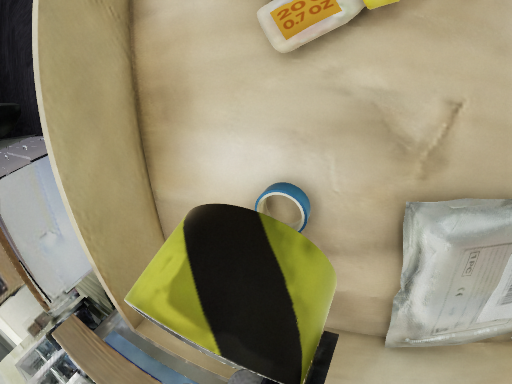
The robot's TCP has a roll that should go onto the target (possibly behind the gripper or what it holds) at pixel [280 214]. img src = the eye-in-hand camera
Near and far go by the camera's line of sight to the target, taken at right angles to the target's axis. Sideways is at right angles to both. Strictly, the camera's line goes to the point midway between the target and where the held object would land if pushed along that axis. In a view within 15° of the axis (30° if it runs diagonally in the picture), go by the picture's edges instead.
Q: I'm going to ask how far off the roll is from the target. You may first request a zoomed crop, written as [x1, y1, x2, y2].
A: [130, 104, 410, 384]
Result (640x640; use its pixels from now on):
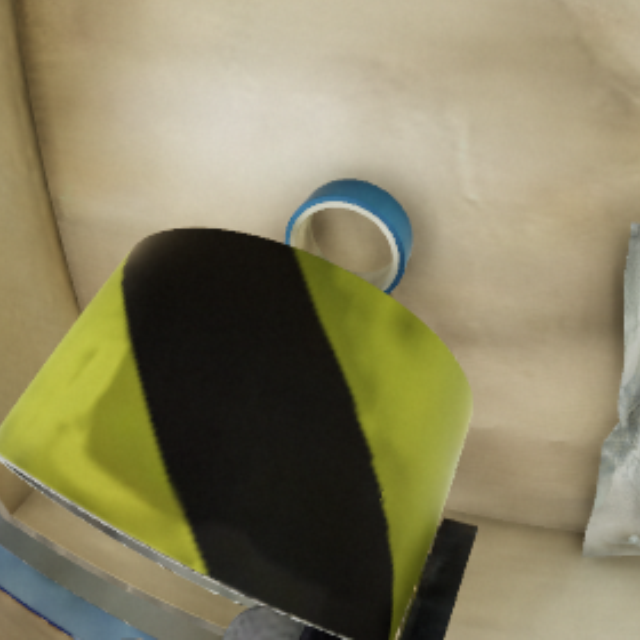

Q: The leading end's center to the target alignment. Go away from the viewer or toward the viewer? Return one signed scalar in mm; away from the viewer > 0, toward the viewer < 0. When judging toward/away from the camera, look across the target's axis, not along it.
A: -7.9

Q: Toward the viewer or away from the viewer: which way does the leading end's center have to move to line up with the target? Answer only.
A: Toward

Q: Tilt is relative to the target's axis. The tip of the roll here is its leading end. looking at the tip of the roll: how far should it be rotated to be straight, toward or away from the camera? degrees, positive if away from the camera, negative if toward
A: +16°

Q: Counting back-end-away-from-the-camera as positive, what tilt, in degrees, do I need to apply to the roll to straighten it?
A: -16 degrees
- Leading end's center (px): [286, 363]
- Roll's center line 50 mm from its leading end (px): [181, 559]
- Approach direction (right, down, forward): [0.39, -0.43, 0.82]
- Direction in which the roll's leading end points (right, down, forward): [0.40, -0.65, 0.64]
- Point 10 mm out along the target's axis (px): [330, 272]
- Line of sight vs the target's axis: 36 deg
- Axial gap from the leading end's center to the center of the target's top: 37.2 mm
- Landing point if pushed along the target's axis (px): [337, 277]
